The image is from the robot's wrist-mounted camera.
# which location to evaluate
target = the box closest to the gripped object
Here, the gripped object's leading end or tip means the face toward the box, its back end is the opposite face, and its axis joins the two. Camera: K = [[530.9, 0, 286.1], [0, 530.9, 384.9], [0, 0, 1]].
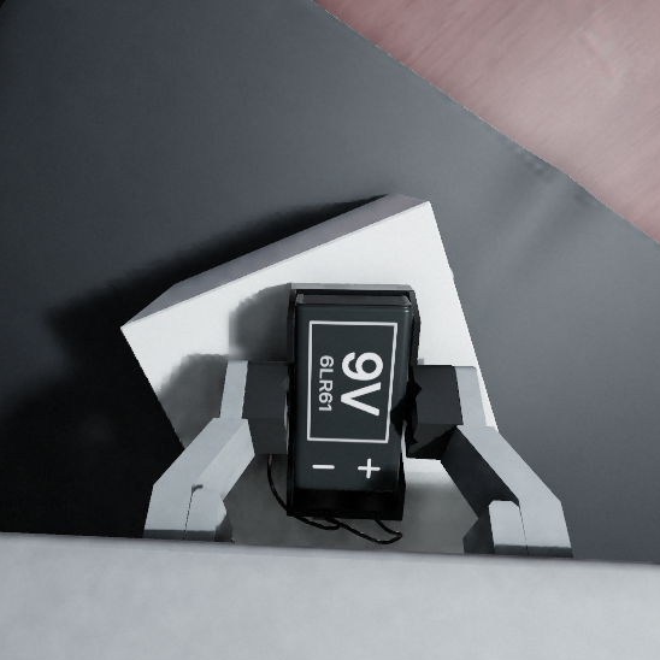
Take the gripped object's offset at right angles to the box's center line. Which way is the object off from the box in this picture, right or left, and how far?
Right, 3 mm
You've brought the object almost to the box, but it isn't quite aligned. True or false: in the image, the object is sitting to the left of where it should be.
False
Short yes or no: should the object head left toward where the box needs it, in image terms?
Yes
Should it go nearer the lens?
No
